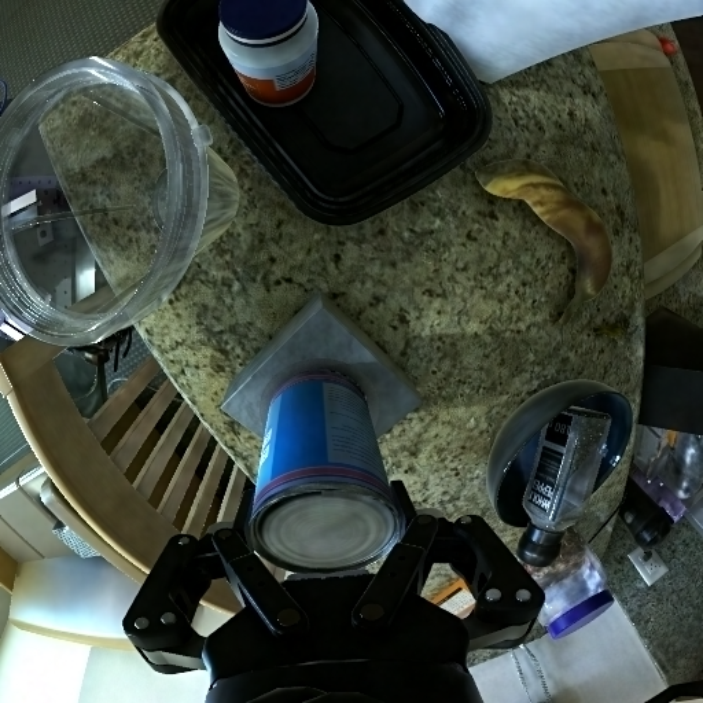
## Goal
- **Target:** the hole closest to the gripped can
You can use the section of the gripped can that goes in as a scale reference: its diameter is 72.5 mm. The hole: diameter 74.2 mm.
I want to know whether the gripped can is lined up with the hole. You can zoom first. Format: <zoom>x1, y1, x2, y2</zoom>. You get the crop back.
<zoom>160, 290, 420, 550</zoom>
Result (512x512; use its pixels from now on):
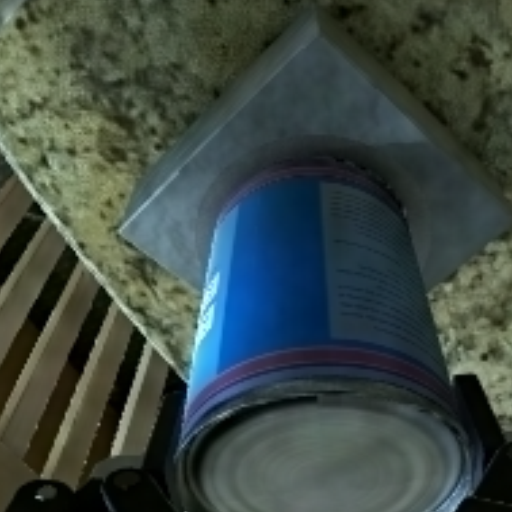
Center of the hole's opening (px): [314, 242]
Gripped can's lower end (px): [311, 241]
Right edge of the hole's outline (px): [409, 235]
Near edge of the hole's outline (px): [309, 156]
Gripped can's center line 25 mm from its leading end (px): [313, 281]
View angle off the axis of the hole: 34 degrees
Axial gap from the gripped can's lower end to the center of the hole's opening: 5 mm
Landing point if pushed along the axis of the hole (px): [311, 234]
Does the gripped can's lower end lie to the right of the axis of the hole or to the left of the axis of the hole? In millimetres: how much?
1 mm left
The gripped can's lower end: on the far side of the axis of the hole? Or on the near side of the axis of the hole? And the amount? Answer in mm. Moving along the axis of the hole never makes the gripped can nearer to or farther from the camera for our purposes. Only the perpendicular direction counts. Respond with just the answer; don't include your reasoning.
4 mm to the near side
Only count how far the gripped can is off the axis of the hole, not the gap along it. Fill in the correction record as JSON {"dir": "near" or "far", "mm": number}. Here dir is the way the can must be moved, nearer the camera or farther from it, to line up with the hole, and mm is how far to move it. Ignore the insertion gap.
{"dir": "far", "mm": 4}
